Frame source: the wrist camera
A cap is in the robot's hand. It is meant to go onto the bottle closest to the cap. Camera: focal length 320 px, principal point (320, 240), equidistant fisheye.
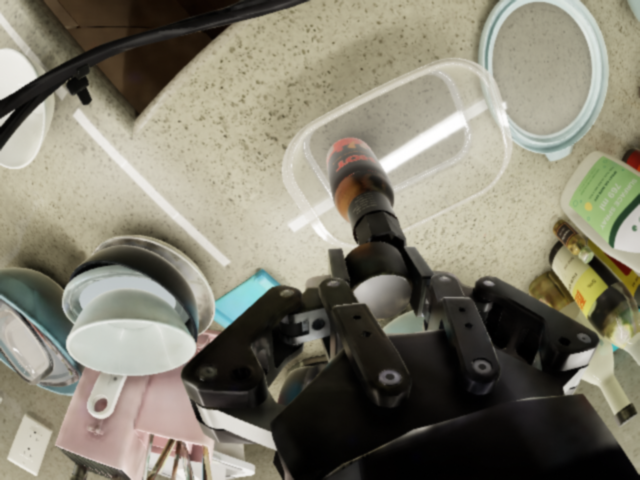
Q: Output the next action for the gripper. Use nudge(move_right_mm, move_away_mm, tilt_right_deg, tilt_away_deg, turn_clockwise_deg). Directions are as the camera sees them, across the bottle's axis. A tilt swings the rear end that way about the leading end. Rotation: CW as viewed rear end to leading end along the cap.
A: nudge(8.8, 0.3, 0, 0, 0)
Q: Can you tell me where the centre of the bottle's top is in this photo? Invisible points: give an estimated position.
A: (384, 252)
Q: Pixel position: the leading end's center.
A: (372, 266)
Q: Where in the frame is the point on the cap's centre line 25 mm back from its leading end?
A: (380, 299)
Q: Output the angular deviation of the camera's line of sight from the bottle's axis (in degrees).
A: 39°
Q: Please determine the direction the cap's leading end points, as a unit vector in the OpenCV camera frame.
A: [-0.04, -0.56, 0.83]
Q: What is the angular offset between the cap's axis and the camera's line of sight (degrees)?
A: 41°
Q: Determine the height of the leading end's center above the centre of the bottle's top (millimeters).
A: 9 mm
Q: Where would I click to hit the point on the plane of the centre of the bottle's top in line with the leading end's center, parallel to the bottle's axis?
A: (369, 256)
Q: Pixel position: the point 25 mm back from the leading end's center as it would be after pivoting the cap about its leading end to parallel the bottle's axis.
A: (381, 299)
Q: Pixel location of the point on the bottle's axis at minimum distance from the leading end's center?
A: (388, 262)
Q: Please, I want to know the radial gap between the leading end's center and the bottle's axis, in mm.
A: 9 mm
